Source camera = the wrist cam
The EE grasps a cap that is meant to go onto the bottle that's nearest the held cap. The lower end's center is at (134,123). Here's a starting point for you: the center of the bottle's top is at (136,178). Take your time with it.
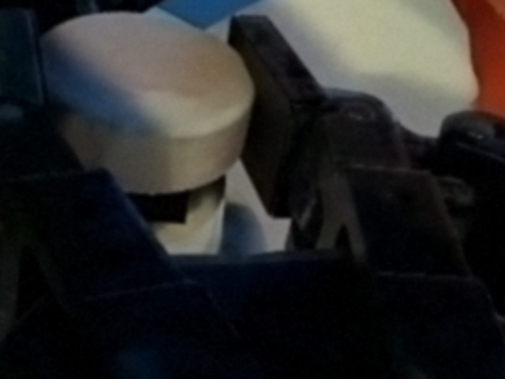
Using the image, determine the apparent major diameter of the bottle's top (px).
179 px
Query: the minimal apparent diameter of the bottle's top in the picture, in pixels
132 px
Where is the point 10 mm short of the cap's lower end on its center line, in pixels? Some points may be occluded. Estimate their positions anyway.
(142,77)
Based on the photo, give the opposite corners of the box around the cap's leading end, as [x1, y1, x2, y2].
[24, 64, 243, 195]
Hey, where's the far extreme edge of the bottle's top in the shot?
(135,115)
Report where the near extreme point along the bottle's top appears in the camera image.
(136,249)
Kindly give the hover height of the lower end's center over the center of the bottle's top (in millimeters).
16.5 mm
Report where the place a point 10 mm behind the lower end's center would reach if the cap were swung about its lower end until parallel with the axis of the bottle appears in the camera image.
(133,82)
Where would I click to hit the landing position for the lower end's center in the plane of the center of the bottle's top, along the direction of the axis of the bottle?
(135,184)
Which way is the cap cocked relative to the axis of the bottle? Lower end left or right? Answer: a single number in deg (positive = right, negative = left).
-9
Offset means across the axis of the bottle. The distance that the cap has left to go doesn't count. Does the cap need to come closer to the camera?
No.
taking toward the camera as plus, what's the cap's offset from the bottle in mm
+1.7 mm
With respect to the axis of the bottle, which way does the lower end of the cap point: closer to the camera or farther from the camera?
closer
